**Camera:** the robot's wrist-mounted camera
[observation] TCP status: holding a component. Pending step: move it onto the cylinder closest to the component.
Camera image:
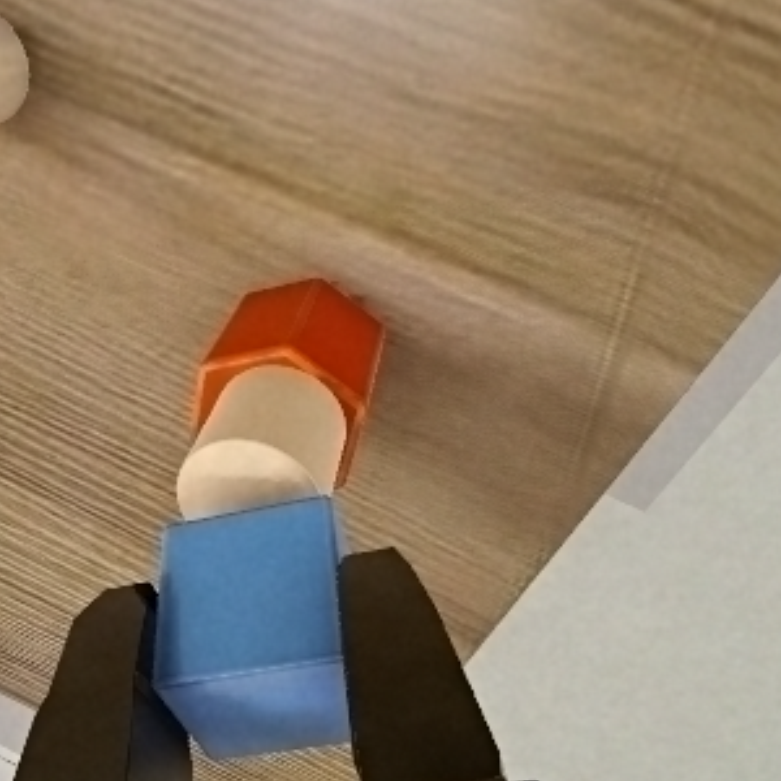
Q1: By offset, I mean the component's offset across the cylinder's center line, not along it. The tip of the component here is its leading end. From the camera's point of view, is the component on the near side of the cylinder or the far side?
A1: The far side.

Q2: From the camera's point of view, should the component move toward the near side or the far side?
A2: Toward the near side.

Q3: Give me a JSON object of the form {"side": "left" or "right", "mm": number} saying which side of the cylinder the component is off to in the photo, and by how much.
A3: {"side": "right", "mm": 6.1}

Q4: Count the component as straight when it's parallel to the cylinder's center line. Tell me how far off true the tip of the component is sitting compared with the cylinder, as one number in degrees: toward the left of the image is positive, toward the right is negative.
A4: 18°

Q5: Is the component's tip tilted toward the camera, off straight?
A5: Yes.

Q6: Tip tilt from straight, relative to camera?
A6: 10° toward the camera.
